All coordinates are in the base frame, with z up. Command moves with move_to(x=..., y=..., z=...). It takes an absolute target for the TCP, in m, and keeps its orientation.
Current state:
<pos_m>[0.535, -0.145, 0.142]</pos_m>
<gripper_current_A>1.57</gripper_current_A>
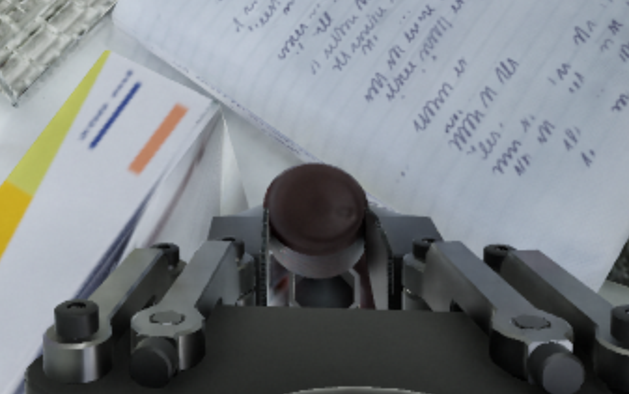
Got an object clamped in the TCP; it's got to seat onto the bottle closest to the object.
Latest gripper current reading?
1.57 A
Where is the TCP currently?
[0.535, -0.145, 0.142]
